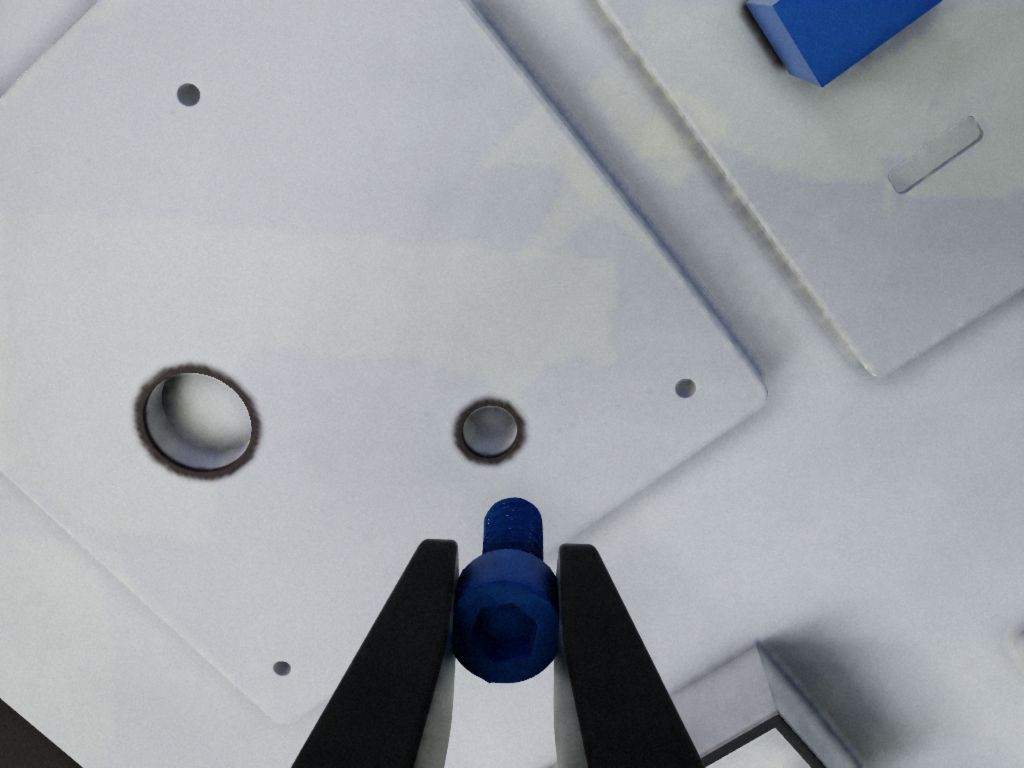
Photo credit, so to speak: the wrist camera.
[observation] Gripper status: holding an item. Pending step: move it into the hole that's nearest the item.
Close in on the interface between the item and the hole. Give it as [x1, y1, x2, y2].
[330, 280, 730, 680]
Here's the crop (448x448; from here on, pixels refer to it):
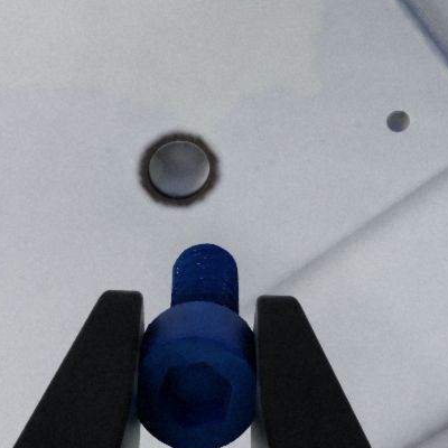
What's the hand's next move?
Swing the item's rear end 5° further from the camera, pivoting on its leading end. Move the item 4.9 mm to the left and 2.7 mm further from the camera. Then slide it straight in.
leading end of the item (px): [205, 272]
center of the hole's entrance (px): [178, 170]
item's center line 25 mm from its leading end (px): [198, 379]
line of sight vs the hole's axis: 25°
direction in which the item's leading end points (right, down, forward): [0.03, -0.29, 0.96]
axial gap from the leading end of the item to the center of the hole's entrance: 33.4 mm
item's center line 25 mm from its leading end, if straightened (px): [196, 399]
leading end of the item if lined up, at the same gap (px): [162, 287]
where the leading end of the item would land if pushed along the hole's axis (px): [213, 157]
